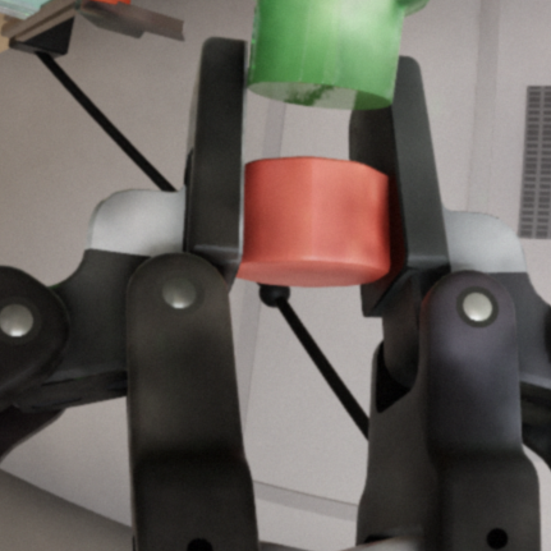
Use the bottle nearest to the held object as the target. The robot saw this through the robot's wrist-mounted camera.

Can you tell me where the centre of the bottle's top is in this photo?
[319, 97]
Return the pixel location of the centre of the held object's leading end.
[308, 180]
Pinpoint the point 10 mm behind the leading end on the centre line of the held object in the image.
[306, 246]
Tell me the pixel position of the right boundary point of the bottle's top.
[393, 105]
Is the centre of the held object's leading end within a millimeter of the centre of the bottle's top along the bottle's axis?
no
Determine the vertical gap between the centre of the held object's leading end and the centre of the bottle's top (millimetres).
11.2 mm
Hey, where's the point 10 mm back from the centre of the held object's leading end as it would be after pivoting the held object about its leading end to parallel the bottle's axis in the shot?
[300, 247]
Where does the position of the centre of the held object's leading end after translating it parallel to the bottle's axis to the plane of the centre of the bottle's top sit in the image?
[316, 106]
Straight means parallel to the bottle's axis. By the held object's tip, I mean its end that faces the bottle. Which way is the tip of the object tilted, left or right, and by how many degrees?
Left, 5 degrees
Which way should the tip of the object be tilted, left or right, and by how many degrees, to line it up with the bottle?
Right, 5 degrees
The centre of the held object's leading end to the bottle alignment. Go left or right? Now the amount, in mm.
right, 0.2 mm
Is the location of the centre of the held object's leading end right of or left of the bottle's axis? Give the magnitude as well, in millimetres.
left, 0.2 mm
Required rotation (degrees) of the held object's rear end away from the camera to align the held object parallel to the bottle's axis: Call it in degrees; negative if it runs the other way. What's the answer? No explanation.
14
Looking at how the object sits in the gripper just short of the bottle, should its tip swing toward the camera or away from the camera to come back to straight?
Its tip should swing 14° toward the camera.
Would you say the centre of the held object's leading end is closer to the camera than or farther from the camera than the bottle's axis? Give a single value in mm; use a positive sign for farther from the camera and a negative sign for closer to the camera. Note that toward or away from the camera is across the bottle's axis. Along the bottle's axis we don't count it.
8.8
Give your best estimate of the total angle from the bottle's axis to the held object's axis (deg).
15 degrees
